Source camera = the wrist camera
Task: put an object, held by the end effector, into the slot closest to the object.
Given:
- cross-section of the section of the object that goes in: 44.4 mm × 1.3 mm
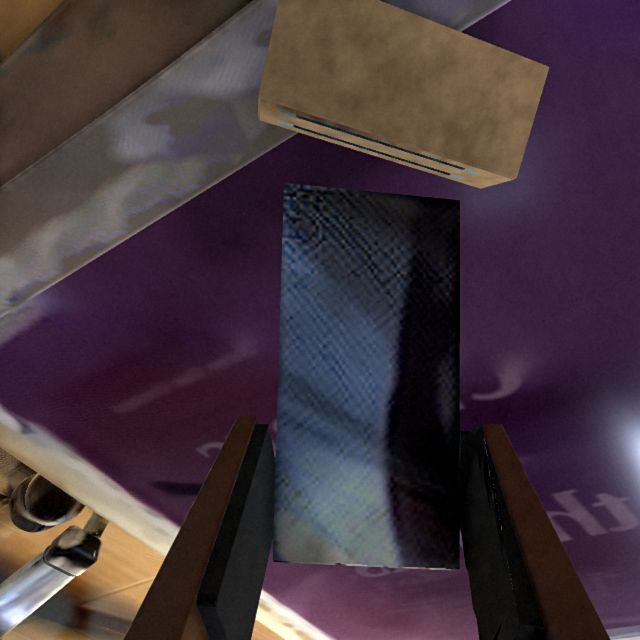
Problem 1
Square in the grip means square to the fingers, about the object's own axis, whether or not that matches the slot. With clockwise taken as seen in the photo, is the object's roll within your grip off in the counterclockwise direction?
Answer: No

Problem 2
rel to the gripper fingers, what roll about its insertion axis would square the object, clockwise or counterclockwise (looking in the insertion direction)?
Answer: counterclockwise

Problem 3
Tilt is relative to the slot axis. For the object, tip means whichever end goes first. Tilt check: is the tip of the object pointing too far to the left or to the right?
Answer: left

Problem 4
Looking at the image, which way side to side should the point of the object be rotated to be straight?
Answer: Right

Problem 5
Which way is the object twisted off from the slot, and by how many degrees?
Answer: Counterclockwise, 8°

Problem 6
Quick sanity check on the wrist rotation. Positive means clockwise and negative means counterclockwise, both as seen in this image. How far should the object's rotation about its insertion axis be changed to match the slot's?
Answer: 8°

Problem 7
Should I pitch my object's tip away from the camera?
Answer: No.
